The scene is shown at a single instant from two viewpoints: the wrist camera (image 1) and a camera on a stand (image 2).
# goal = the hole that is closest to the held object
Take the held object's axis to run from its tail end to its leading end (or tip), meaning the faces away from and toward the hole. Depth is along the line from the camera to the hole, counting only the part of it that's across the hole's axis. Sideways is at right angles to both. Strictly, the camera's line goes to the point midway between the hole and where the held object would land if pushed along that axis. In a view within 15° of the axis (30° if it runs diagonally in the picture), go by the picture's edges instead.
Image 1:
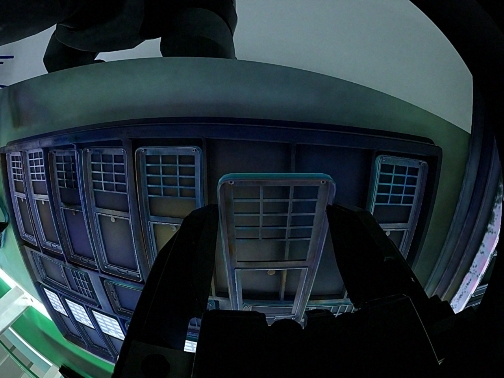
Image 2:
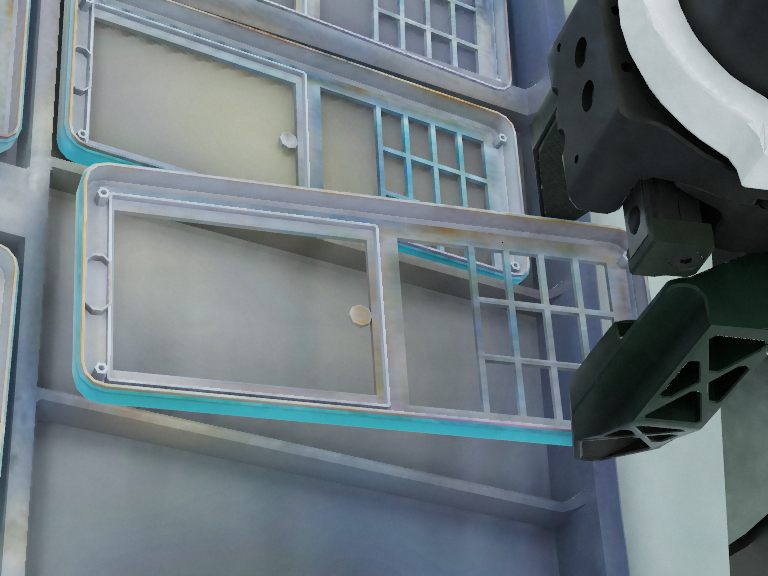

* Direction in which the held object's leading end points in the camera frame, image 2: [-0.30, 0.50, 0.81]
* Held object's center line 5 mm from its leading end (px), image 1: x=271, y=274
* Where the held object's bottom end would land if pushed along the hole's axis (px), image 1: x=269, y=242
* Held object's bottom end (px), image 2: x=369, y=319
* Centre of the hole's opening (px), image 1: x=247, y=232
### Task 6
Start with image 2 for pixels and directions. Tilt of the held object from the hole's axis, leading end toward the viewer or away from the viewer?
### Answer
Away
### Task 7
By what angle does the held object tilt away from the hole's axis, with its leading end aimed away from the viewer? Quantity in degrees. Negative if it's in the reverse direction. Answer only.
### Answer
10
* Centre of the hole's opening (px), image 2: x=320, y=339
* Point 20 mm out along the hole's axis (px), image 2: x=362, y=296
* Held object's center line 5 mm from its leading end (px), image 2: x=376, y=307
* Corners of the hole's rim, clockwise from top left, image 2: x=44, y=161, x=551, y=300, x=579, y=506, x=37, y=386
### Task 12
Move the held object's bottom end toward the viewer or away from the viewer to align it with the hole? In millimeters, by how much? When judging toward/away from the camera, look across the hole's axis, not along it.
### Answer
18 mm away
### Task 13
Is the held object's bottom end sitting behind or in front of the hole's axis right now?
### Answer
In front
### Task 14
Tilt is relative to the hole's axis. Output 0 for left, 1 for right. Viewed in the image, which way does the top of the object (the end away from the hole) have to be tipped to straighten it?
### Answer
1
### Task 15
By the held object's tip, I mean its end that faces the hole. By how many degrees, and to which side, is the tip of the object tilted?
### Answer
8° to the right
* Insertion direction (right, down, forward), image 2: [-0.50, 0.50, 0.70]
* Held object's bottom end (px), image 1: x=271, y=268
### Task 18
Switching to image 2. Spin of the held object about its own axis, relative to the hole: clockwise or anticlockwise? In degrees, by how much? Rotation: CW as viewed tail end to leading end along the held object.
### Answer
1° anticlockwise
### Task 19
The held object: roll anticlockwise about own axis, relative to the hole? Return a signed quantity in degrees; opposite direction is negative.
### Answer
1
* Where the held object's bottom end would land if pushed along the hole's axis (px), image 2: x=294, y=394
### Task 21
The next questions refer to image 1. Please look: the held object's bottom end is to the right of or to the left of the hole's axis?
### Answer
Right
